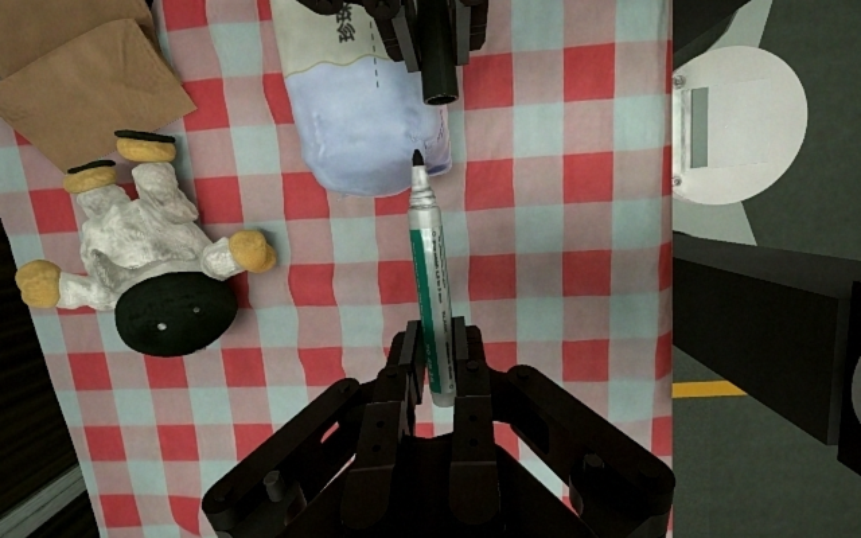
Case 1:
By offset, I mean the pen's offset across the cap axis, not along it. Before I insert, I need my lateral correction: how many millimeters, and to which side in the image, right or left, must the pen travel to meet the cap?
13.4 mm, right
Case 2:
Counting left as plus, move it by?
-13.4 mm
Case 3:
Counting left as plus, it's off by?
13.4 mm
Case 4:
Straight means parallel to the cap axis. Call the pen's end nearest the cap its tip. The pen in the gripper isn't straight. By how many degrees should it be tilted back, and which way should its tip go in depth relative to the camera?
2.2°, tip away from the camera
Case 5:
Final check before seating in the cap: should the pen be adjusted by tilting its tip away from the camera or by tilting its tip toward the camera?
It should be adjusted by tilting its tip 2.2° away from the camera.
